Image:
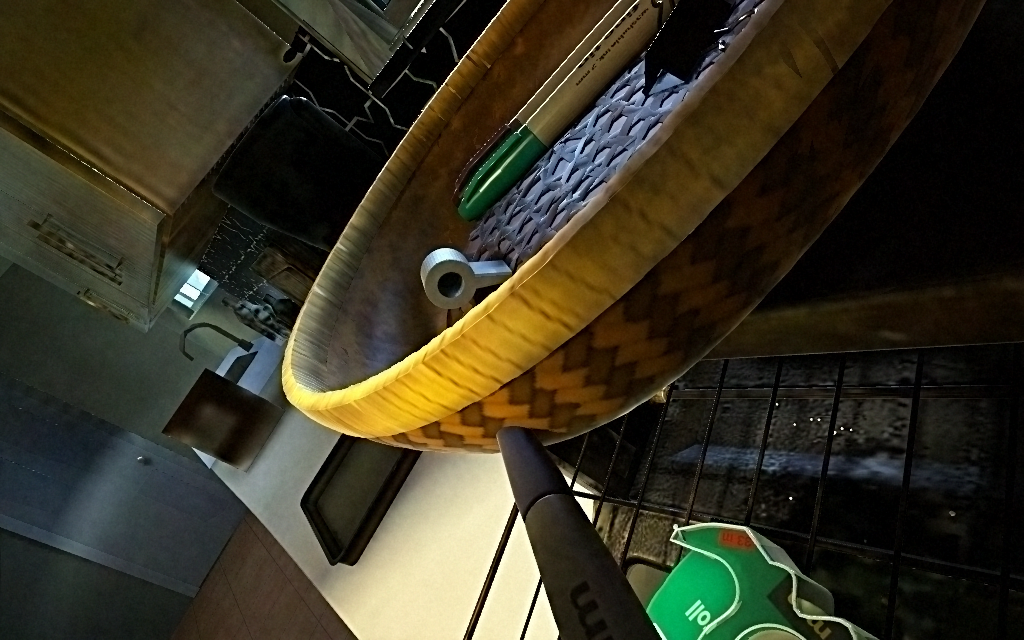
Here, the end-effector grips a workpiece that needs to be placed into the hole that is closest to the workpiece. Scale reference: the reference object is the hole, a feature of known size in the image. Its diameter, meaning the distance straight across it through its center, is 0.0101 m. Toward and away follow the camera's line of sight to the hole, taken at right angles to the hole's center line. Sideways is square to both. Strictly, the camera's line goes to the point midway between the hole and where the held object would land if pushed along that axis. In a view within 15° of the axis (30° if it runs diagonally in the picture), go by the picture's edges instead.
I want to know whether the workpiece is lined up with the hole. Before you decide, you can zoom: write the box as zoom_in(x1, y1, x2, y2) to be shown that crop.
zoom_in(350, 120, 770, 540)
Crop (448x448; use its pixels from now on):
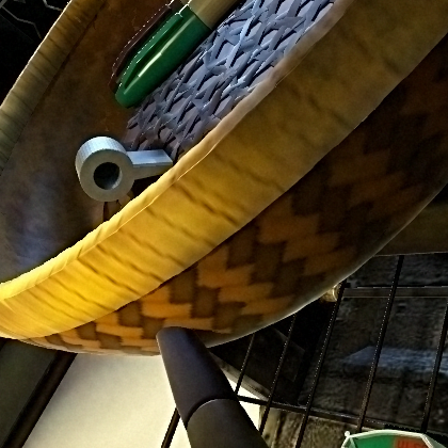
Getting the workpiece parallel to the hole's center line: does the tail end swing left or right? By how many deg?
Left, 1 degree
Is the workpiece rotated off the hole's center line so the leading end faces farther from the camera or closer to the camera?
Closer
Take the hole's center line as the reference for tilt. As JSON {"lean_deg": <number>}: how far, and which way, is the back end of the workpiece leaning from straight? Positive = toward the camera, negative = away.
{"lean_deg": -2}
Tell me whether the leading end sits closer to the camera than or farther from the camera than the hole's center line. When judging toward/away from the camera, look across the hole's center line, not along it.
Closer
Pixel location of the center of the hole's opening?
(107, 176)
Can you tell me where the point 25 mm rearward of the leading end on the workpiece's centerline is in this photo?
(215, 421)
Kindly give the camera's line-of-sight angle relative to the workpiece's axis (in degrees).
37 degrees
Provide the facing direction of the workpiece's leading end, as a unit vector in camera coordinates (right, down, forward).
[-0.26, -0.39, 0.88]
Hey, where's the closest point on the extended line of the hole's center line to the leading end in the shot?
(182, 346)
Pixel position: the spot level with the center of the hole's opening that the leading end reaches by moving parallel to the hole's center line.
(102, 166)
